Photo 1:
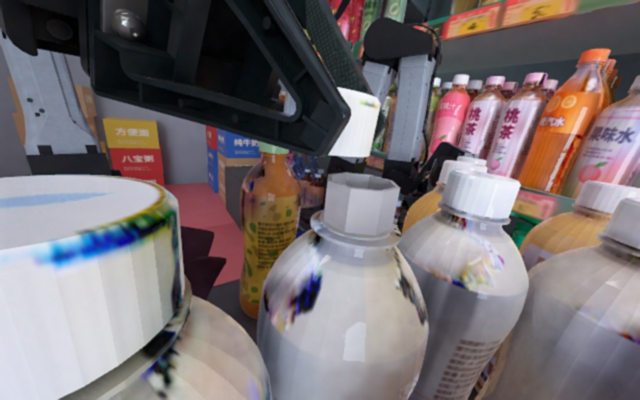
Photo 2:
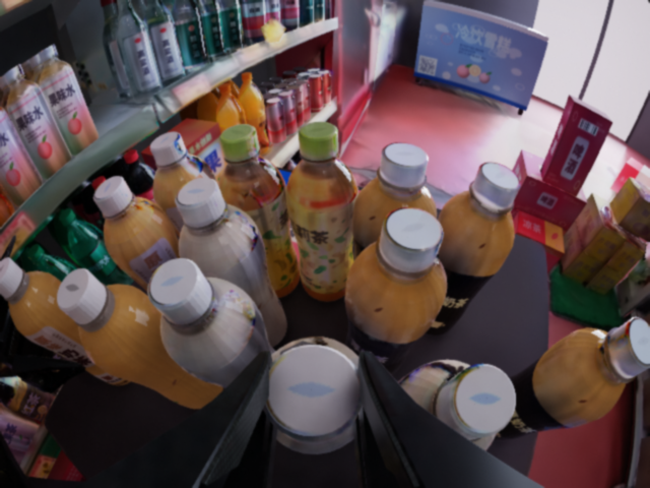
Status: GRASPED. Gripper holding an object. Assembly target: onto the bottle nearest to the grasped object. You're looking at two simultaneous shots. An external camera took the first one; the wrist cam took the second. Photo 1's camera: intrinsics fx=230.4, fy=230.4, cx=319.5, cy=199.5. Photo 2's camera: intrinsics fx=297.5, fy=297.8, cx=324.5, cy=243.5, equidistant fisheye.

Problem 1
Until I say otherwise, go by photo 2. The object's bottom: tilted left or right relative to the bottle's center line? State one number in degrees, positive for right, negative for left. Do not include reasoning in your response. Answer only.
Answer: 1.1
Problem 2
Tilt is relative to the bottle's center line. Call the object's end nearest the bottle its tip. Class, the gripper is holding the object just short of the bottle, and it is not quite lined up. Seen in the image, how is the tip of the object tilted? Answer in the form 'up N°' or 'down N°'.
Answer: down 3.3°
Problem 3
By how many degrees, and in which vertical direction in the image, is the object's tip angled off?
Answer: 3.3° down
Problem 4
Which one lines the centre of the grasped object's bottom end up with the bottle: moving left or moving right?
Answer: Left
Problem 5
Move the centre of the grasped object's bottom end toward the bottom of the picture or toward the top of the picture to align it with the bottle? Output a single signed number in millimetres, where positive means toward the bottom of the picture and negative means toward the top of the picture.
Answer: -13.9
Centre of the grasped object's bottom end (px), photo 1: (324, 149)
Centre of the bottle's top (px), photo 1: (362, 180)
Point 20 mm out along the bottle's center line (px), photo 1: (372, 119)
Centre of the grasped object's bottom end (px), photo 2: (314, 402)
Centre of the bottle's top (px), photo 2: (306, 370)
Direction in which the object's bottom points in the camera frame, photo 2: [0.02, 0.67, 0.74]
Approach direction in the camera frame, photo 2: [0.00, 0.63, 0.78]
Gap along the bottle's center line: 8.8 mm
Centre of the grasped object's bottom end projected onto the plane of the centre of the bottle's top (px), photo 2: (315, 405)
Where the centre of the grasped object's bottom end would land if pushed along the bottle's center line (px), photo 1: (322, 174)
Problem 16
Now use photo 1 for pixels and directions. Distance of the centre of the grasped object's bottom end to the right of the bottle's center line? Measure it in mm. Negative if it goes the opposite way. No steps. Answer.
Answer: -14.2
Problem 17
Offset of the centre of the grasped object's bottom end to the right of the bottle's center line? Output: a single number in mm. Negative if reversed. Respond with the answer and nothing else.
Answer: -14.2
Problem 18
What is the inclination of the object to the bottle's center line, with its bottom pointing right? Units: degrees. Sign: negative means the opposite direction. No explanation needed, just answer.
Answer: -3.4
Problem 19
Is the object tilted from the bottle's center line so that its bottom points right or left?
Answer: Left
